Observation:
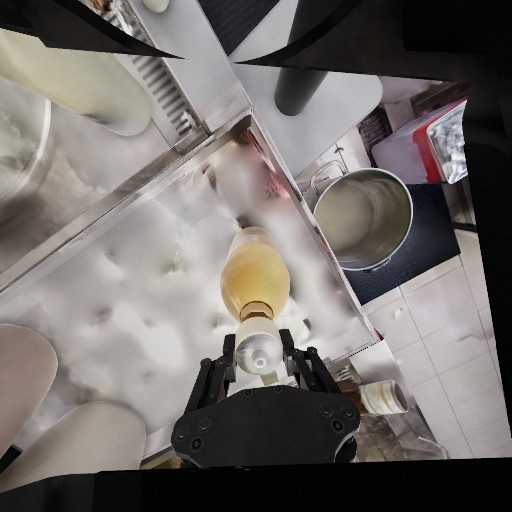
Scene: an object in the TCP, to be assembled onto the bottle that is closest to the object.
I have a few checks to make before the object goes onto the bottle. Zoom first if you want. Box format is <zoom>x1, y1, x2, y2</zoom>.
<zoom>200, 280, 310, 390</zoom>
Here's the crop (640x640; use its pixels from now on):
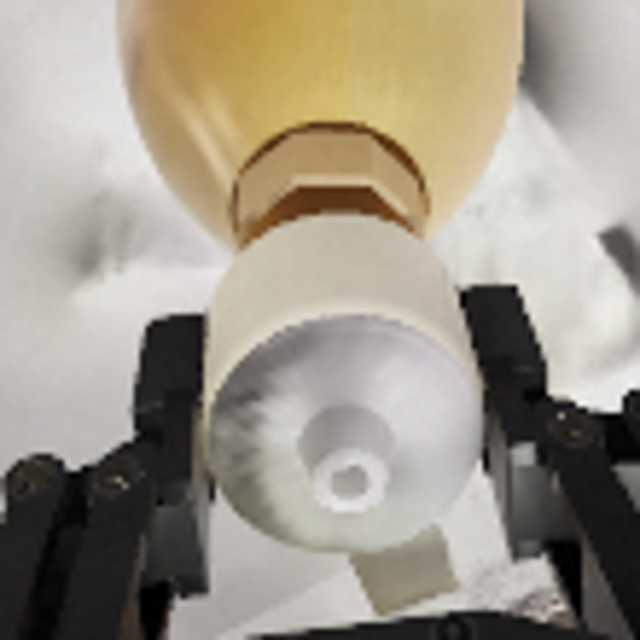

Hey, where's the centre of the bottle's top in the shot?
(330, 259)

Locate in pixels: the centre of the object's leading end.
(335, 324)

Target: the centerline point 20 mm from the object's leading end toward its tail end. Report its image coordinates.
(343, 418)

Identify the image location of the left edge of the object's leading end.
(207, 335)

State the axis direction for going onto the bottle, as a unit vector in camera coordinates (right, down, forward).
[-0.04, -0.29, 0.96]

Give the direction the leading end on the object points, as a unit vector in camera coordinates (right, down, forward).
[-0.04, -0.21, 0.98]

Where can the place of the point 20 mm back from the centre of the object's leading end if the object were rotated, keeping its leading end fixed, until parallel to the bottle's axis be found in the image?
(342, 429)

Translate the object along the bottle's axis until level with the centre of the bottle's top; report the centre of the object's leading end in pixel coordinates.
(331, 270)

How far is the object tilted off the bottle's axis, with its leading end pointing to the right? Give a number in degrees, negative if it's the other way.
0

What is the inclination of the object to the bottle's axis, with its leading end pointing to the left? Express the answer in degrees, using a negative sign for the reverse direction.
0

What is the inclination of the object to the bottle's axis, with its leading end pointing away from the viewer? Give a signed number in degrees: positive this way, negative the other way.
5
